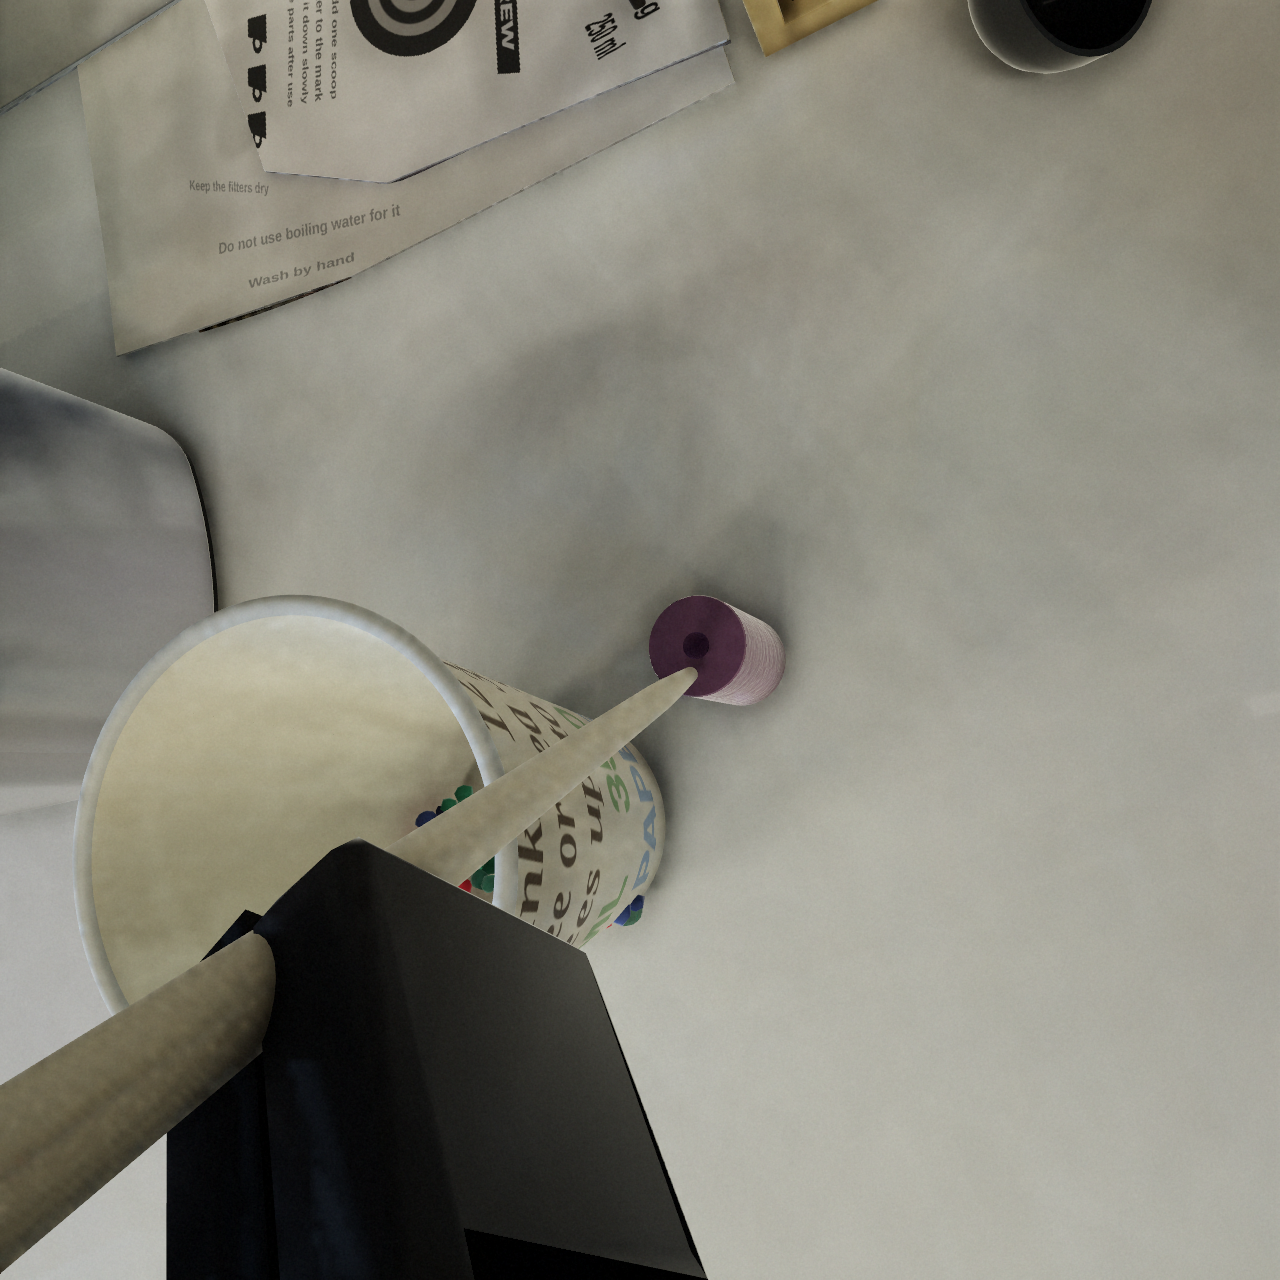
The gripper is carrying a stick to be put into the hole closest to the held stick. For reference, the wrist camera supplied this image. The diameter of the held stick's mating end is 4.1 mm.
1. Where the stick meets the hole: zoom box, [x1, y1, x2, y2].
[610, 600, 740, 730]
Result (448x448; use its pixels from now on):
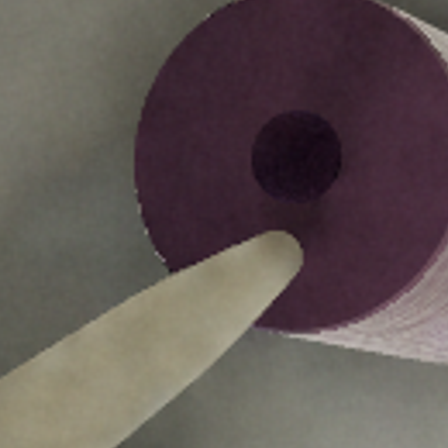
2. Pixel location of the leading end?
[277, 256]
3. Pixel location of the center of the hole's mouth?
[296, 157]
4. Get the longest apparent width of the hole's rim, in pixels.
95
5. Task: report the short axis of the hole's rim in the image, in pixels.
90
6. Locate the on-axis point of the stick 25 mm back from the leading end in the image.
[222, 295]
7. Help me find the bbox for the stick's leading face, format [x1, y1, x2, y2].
[250, 229, 303, 282]
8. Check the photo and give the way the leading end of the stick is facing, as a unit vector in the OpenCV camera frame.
[0.17, -0.06, 0.98]
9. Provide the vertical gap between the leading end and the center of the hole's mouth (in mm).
3.2
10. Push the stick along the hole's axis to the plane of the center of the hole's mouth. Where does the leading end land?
[292, 260]
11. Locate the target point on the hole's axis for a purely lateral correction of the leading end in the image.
[280, 151]
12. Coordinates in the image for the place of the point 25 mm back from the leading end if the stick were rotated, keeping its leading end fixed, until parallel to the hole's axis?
[138, 221]
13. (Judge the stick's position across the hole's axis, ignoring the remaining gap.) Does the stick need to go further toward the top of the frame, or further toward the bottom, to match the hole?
Further toward the top
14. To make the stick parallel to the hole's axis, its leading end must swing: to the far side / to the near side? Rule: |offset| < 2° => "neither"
near side
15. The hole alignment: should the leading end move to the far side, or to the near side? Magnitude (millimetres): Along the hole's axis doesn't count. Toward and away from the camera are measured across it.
1.7 mm to the far side
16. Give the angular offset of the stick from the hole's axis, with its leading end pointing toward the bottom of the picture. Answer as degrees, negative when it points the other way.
-6
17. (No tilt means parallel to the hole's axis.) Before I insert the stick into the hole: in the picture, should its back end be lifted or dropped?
Lifted
